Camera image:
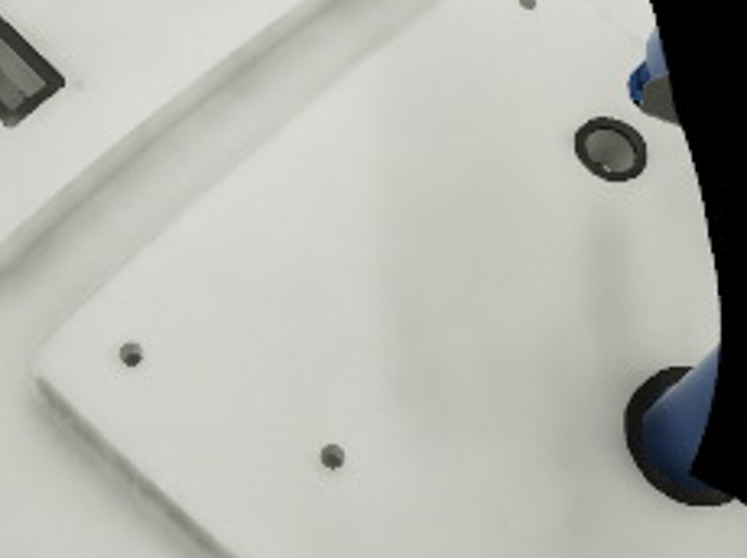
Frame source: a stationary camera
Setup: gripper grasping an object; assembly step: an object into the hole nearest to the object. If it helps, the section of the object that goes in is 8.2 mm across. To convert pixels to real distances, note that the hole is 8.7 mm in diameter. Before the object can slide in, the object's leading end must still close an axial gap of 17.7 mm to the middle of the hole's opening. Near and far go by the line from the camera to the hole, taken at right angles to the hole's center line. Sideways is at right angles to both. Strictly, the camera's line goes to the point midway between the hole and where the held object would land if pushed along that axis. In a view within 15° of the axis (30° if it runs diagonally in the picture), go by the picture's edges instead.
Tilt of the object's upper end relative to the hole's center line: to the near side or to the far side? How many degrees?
26.0 deg to the near side

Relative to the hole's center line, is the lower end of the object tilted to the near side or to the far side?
far side

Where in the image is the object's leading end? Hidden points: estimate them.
(653, 88)

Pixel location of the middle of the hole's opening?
(611, 149)

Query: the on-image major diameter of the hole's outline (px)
54

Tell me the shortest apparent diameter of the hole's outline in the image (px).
41

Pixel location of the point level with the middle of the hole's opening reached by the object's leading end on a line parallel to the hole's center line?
(612, 152)
